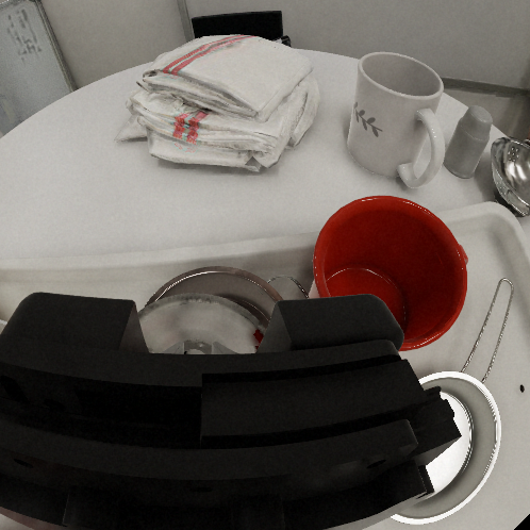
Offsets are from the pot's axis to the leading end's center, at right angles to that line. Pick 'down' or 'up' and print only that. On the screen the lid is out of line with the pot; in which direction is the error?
down
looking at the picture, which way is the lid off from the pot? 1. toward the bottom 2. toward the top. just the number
1
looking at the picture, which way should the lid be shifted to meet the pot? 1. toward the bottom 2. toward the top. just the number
2
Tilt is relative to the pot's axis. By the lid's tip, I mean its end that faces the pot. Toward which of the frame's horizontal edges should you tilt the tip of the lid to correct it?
Toward the top edge
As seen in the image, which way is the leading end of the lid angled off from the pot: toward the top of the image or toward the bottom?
bottom
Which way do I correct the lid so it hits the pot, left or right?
right
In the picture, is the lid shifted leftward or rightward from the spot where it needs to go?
It's shifted leftward.
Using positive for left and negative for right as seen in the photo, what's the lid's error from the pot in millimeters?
+8.1 mm
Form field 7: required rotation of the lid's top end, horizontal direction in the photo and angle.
Left, 10.4°
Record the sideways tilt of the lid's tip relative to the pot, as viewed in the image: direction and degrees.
Left, 10.4°
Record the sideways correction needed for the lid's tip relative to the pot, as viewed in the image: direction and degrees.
Right, 10.4°
